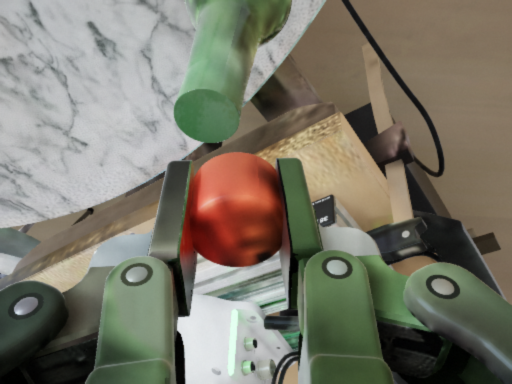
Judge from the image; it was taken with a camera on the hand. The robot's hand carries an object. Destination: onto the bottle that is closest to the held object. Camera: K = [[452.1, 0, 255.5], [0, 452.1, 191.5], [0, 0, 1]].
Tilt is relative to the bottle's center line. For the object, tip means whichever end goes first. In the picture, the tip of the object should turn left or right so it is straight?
right

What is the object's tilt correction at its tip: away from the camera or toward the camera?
The tip needs 9° toward the camera.

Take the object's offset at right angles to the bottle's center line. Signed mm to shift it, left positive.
13 mm

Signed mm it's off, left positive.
-13 mm
